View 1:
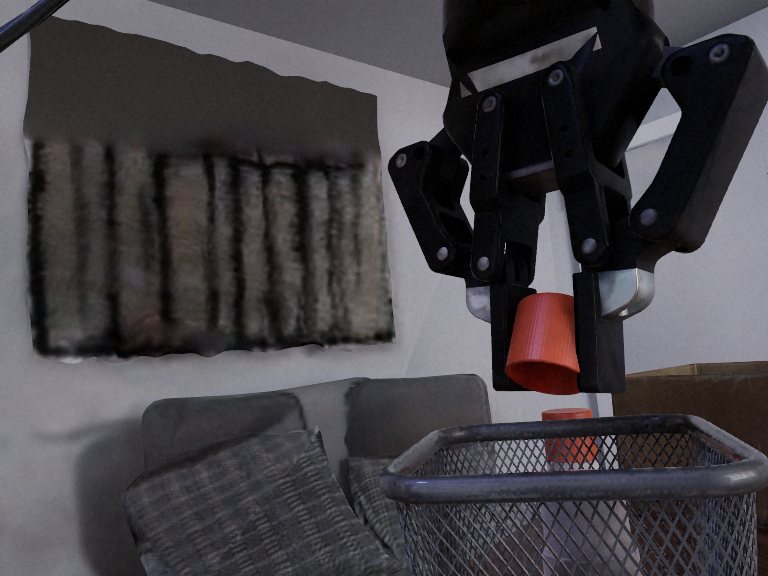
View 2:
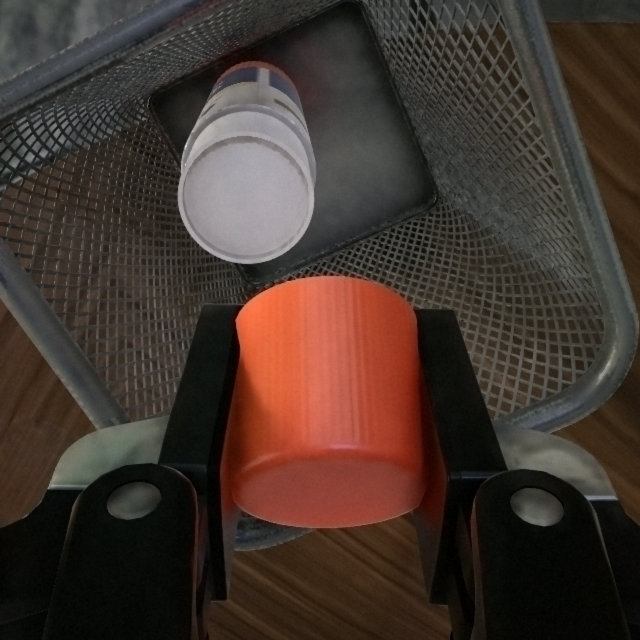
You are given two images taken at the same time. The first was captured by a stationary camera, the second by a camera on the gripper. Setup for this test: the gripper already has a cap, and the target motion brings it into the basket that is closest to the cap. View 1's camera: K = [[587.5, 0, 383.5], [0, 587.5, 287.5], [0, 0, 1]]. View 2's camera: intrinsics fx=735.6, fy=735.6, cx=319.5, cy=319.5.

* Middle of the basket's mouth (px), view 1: [555, 442]
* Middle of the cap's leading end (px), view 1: [546, 378]
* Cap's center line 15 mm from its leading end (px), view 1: [552, 337]
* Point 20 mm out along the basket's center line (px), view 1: [548, 379]
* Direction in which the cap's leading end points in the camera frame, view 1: [-0.27, 0.84, -0.47]
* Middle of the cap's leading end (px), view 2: [325, 330]
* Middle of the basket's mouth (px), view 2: [315, 278]
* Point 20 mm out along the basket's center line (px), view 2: [320, 329]
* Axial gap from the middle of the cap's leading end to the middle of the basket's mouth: 20.2 mm
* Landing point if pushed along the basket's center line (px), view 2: [320, 278]
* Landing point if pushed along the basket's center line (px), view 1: [553, 441]
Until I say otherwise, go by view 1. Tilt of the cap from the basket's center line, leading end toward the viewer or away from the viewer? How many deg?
27° toward
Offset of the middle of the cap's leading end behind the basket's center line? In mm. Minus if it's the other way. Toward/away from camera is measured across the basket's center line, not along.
0.4
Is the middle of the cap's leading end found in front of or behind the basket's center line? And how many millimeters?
0.4 mm behind
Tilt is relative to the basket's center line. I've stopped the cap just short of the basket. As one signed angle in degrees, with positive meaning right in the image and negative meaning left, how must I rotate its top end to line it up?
-13°
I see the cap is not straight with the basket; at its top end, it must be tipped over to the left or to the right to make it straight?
It must be tipped to the left.
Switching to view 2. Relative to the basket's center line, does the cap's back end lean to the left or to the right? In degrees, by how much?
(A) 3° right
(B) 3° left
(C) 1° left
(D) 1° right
B
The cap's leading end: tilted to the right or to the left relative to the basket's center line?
Right
